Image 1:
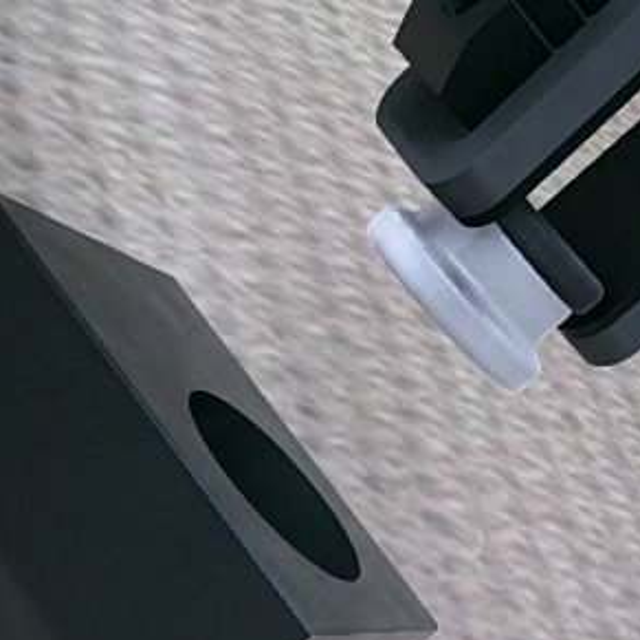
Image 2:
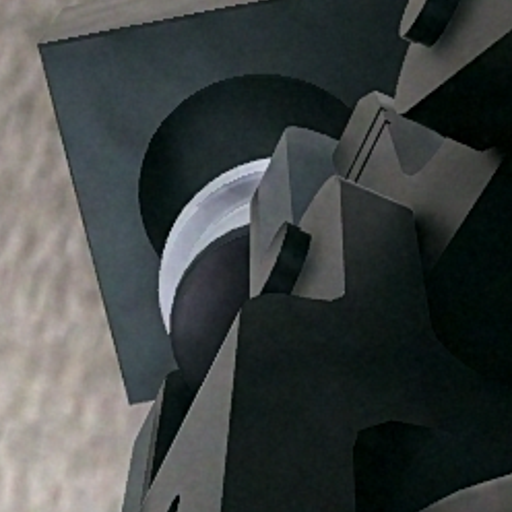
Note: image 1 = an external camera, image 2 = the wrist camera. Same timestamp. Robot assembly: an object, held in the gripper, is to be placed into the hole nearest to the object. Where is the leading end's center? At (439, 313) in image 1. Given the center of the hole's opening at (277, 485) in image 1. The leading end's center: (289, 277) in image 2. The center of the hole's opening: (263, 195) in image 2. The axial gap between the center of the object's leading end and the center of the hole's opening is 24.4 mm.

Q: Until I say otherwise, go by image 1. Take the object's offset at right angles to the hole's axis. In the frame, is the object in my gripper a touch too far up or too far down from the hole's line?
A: up

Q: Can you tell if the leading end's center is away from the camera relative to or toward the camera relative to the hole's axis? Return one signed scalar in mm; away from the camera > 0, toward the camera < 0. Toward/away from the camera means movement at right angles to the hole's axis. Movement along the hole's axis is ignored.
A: 1.5

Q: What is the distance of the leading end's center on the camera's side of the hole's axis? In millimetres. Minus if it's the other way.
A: -1.5
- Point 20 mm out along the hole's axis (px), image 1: (421, 360)
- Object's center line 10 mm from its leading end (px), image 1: (512, 247)
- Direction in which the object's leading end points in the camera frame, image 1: [-0.75, 0.65, 0.14]
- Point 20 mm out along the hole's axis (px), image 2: (259, 260)
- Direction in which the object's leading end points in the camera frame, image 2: [-0.04, -0.31, 0.95]
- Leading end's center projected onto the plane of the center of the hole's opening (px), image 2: (290, 196)
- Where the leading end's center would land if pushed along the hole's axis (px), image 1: (264, 465)

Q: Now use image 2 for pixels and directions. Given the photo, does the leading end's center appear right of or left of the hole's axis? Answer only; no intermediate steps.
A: Right

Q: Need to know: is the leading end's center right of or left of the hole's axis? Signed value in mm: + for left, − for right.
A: -2.8

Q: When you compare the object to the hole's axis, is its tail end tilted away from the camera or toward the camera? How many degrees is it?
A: Toward, 0.7 degrees
